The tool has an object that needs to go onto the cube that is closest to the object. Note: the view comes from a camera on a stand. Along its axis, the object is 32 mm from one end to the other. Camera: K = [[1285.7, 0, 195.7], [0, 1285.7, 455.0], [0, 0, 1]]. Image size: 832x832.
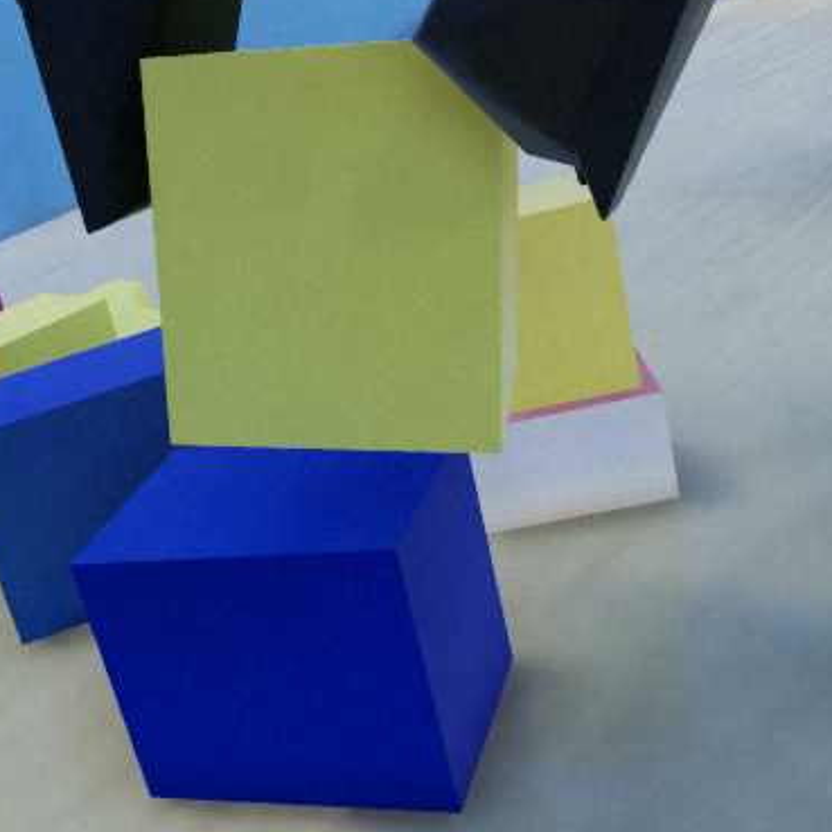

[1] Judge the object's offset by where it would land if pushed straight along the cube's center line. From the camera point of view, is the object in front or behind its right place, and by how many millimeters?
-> In front, 12.8 mm
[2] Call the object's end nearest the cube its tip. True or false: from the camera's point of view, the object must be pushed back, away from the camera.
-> True
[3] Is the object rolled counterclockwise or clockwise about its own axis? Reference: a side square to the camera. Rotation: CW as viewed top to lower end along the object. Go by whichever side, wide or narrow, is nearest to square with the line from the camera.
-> clockwise
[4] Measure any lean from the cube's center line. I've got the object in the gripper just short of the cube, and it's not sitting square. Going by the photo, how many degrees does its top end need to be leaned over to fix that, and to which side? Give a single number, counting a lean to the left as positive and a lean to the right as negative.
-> 12°
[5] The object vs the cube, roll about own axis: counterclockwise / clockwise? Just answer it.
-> counterclockwise
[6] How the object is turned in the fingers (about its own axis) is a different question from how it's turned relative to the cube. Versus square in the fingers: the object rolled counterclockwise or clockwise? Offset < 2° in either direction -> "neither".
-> counterclockwise
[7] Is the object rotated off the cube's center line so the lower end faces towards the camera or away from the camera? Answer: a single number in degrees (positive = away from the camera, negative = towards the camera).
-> -4
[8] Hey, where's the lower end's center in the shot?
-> (357, 402)
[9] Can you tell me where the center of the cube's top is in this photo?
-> (269, 492)
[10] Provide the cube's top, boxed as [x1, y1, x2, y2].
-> [67, 422, 463, 565]
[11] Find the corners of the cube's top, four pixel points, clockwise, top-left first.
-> (173, 449), (463, 422), (396, 549), (67, 565)
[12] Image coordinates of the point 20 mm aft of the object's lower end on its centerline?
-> (351, 181)
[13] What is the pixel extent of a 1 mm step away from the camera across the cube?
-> 3.8
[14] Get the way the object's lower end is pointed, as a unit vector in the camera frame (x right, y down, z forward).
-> [0.06, 0.95, 0.30]
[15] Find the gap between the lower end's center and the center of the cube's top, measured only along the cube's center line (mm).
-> 12.0
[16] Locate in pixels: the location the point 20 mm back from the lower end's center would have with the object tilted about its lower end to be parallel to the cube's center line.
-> (305, 192)
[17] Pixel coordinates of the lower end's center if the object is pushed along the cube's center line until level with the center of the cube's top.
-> (385, 517)
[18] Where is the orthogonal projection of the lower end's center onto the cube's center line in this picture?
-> (240, 388)
